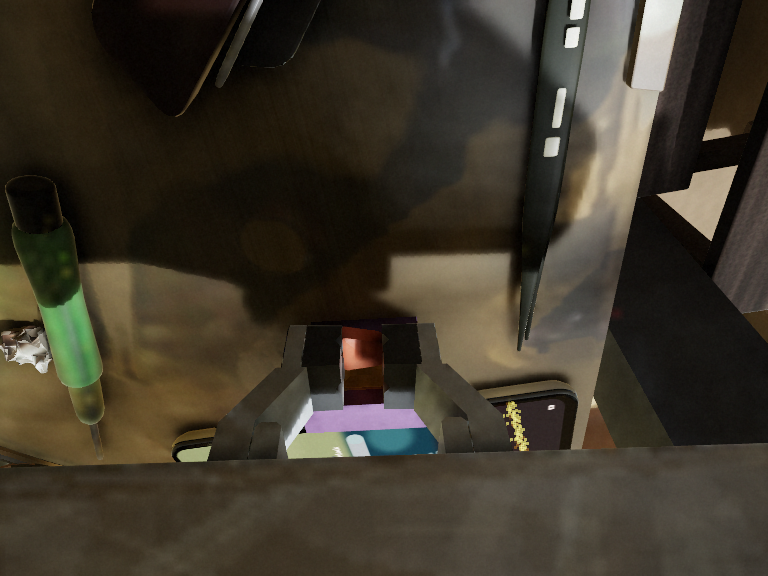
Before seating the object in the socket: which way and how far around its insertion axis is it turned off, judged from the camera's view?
counterclockwise 7°
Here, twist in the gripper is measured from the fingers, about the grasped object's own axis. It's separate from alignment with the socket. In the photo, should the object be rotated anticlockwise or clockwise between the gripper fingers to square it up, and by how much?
It should be rotated 6° clockwise between the fingers.
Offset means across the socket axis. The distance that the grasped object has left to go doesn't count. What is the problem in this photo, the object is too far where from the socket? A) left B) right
A
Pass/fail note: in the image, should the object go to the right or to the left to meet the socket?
To the right
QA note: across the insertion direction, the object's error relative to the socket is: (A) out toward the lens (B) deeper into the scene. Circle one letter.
B
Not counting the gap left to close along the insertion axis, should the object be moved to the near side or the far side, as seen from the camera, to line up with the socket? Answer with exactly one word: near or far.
near
